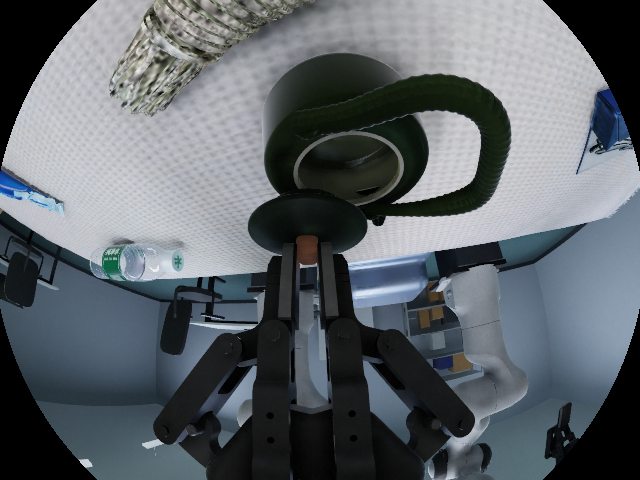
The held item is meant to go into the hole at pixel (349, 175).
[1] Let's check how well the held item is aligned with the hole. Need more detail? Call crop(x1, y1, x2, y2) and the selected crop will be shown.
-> crop(210, 50, 480, 320)
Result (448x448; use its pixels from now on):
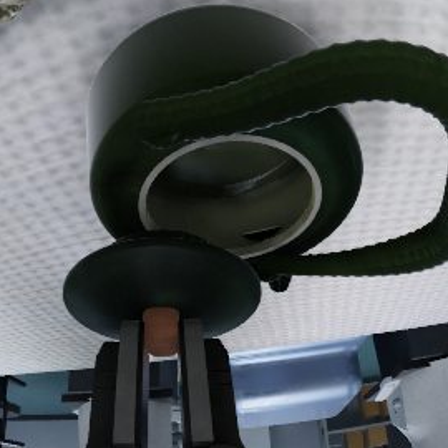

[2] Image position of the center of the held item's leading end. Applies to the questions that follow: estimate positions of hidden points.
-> (161,270)

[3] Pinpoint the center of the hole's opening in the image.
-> (231,209)

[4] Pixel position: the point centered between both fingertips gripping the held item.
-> (162,356)

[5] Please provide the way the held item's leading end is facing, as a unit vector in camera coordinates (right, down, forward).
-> [-0.03, -0.89, 0.46]

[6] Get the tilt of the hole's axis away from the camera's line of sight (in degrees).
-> 48

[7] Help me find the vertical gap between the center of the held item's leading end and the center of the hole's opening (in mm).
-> 11.0

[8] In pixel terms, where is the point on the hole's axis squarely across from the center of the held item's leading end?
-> (235,237)

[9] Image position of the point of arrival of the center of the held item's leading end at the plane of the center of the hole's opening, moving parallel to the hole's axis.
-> (161,243)

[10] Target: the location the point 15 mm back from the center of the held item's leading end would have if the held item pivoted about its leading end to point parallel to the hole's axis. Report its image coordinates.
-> (162,312)

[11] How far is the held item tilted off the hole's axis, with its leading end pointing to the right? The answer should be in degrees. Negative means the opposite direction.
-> 0

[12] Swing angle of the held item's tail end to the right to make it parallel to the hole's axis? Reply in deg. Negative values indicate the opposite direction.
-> 0

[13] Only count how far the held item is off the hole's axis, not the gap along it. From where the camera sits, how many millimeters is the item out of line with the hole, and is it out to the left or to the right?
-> 23.2 mm, to the left

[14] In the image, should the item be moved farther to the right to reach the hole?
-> Yes

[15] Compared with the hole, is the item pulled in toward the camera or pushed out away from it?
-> Pushed out

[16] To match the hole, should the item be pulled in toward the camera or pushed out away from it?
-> Pulled in
